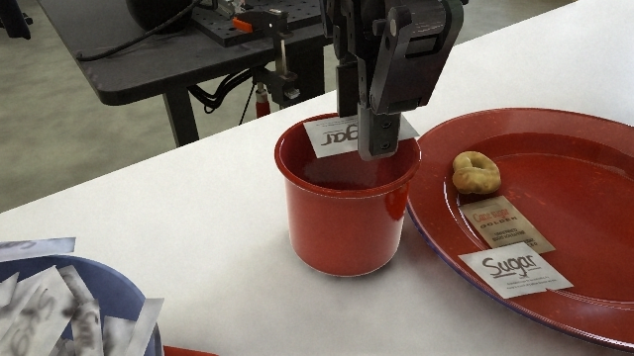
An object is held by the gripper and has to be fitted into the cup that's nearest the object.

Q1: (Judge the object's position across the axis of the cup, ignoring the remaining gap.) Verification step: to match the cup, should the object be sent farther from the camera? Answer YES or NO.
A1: YES
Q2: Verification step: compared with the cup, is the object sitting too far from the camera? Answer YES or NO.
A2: NO
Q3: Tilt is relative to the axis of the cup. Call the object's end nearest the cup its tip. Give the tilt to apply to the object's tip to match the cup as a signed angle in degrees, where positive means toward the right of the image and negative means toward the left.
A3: -4°
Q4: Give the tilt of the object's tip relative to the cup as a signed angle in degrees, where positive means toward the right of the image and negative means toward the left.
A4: +4°
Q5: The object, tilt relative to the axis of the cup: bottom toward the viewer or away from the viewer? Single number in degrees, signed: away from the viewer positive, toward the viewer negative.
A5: 1
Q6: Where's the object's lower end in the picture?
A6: [355, 131]
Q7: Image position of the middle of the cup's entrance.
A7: [347, 147]
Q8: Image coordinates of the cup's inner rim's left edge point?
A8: [280, 145]
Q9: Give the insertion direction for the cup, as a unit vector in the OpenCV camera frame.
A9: [0.02, 0.79, 0.61]
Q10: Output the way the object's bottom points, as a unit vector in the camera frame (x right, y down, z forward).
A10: [0.09, 0.78, 0.62]
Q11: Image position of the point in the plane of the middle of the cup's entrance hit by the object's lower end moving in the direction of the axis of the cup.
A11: [354, 149]
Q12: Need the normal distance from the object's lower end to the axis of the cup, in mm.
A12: 4.8
